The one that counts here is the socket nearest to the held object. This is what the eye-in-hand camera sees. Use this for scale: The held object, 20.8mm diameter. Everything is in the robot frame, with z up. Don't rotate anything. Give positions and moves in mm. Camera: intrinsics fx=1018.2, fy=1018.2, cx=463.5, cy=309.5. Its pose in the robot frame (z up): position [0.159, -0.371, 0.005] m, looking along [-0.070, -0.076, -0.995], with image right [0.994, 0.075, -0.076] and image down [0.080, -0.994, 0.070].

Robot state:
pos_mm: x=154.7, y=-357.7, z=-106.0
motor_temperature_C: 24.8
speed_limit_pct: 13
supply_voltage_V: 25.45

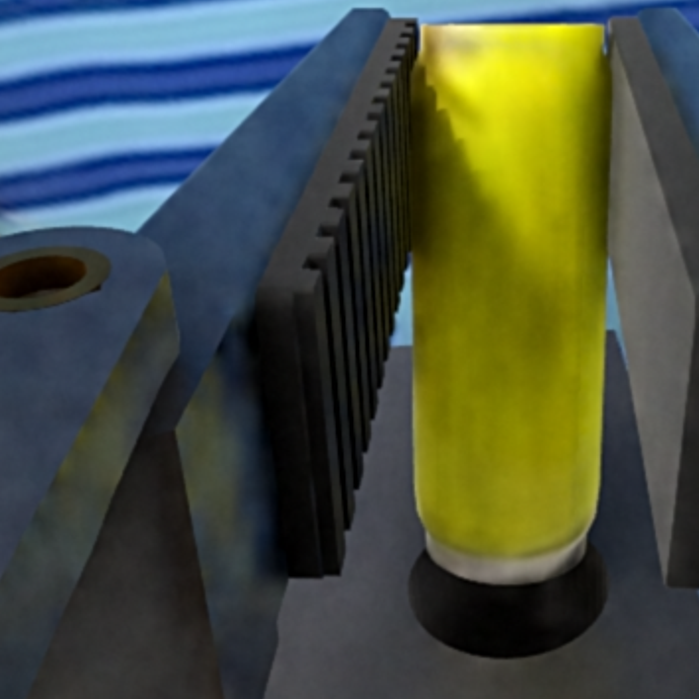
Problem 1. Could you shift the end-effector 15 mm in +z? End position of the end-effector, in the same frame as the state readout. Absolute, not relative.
x=154.7, y=-357.7, z=-91.0
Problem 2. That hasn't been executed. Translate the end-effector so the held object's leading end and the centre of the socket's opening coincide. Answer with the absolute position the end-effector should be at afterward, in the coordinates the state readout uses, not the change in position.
x=155.3, y=-362.9, z=-108.1
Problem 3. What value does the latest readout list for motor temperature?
24.8 C
